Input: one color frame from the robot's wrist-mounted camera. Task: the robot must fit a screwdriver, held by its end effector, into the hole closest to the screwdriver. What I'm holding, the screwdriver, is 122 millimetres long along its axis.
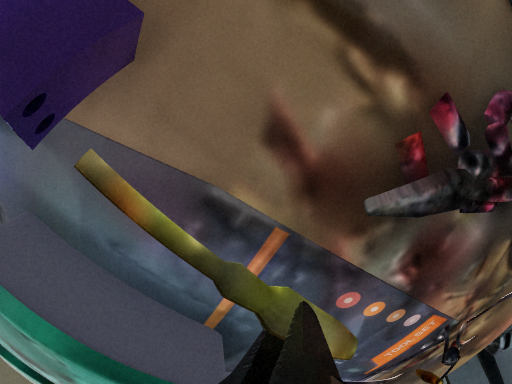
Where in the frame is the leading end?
(81, 156)
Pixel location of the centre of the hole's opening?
(34, 105)
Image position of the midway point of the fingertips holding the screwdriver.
(294, 306)
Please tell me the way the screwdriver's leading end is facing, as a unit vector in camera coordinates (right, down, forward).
[-0.69, -0.65, -0.31]
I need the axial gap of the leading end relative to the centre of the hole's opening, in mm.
20 mm
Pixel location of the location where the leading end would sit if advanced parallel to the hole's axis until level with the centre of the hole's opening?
(37, 108)
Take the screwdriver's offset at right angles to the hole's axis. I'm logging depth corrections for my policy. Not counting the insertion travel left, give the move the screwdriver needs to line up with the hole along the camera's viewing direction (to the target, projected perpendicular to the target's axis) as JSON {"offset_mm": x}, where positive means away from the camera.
{"offset_mm": -2}
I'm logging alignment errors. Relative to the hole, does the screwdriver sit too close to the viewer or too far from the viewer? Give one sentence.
It sits too far from the viewer.
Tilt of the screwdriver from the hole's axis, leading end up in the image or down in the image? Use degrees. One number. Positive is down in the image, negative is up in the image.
0
